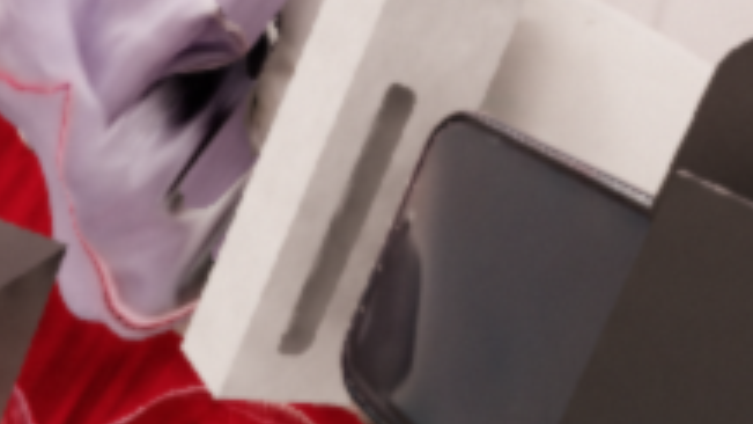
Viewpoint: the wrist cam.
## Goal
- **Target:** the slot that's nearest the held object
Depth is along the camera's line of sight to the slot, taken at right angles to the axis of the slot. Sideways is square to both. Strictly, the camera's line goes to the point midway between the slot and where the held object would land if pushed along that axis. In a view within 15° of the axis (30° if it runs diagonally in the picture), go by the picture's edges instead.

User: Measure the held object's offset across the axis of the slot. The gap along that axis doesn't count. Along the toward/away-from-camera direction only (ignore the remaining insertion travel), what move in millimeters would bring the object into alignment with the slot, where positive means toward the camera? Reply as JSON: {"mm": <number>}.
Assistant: {"mm": 2.2}

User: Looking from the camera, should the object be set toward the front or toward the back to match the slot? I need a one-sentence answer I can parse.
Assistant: It should be set toward the front.

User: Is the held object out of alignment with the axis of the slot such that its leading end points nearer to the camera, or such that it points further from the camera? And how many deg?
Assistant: 0°
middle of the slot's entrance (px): (347, 223)
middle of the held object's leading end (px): (393, 239)
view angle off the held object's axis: 41°
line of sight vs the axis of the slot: 37°
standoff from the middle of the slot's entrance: 17.3 mm
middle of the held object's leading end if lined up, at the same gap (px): (377, 248)
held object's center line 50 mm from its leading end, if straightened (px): (505, 327)
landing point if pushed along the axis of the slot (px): (362, 214)
